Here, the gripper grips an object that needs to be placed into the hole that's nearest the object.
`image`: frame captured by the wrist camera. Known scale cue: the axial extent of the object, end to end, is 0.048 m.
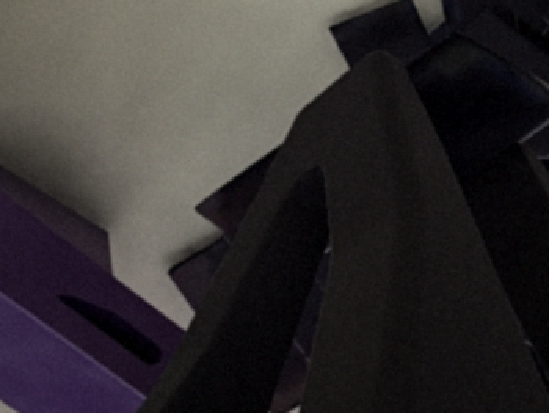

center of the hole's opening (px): [111, 324]
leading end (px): [241, 242]
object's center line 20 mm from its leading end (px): [347, 179]
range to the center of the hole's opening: 18.4 cm
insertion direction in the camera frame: [-0.71, 0.48, 0.51]
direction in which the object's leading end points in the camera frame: [-0.70, 0.44, 0.56]
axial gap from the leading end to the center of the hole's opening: 31 mm
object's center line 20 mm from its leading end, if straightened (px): [349, 171]
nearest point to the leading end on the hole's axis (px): [253, 231]
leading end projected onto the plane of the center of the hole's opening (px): [99, 334]
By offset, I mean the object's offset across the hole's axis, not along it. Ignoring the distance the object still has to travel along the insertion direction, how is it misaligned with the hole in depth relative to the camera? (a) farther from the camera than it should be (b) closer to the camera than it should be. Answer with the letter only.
b
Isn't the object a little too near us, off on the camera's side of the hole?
Yes
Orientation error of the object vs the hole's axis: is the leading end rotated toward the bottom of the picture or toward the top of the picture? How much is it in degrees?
2° up
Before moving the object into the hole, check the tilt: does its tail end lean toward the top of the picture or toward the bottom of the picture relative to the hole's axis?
down
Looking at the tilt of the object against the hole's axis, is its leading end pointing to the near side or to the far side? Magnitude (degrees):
3° to the far side
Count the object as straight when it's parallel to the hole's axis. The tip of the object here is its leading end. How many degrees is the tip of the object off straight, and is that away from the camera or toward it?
3°, away from the camera
